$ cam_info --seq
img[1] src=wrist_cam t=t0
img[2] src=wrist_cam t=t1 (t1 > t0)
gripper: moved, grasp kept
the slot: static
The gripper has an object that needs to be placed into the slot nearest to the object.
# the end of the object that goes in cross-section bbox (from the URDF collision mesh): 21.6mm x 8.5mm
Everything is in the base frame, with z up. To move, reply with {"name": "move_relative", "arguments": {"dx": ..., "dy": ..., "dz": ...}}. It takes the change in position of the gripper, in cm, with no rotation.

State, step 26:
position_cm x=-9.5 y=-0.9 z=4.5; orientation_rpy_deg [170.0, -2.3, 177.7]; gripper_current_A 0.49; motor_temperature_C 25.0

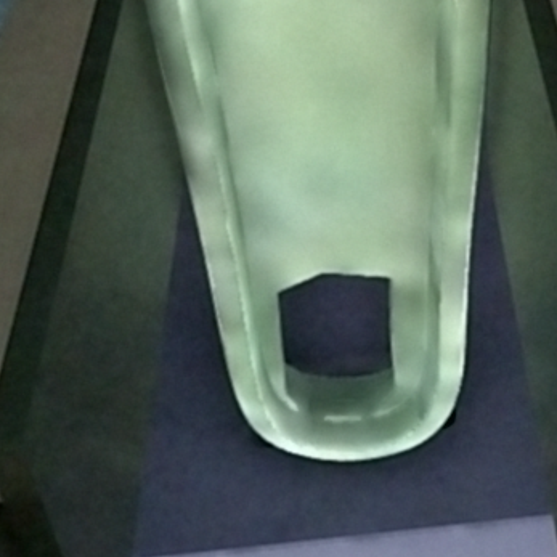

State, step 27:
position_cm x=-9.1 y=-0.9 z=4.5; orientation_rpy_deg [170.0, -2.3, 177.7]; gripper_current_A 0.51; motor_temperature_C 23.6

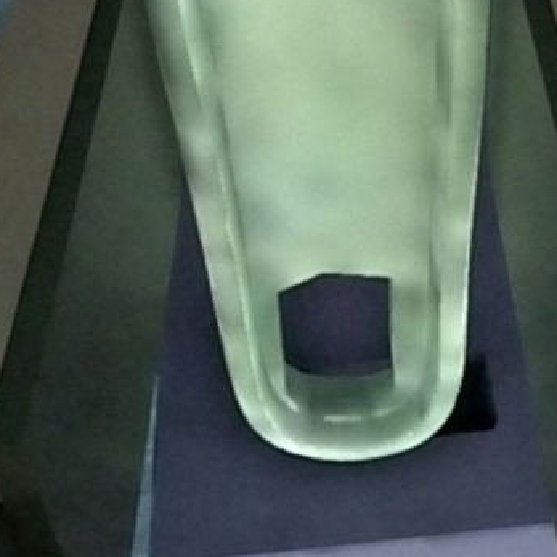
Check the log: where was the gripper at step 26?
x=-9.5 y=-0.9 z=4.5
